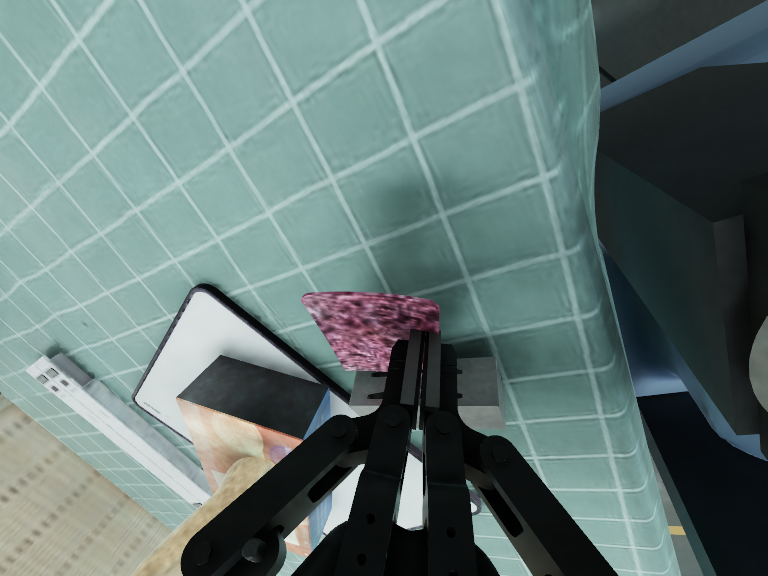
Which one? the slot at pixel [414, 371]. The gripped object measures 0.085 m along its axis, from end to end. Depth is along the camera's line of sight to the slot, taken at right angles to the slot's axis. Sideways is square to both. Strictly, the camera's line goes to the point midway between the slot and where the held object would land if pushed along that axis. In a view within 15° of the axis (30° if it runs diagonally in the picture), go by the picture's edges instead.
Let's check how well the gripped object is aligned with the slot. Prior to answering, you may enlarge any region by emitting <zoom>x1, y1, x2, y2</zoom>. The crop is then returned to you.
<zoom>190, 170, 480, 460</zoom>
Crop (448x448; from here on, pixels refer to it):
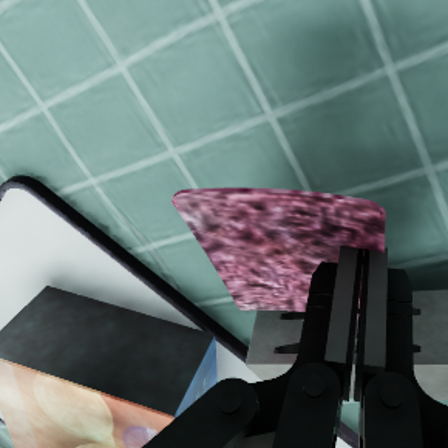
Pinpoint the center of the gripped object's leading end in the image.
(309, 313)
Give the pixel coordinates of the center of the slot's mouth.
(347, 311)
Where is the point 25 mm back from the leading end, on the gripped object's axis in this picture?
(302, 288)
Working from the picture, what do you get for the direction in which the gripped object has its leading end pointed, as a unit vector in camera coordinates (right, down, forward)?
[0.12, 0.56, 0.82]
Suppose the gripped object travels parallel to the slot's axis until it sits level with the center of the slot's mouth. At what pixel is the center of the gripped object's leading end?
(315, 321)
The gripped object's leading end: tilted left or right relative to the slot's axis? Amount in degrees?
Left, 7.6 degrees
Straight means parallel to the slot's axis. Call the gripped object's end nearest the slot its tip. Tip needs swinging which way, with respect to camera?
Toward the camera.
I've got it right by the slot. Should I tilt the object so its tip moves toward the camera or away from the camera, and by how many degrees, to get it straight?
Tip toward the camera, 14.8°
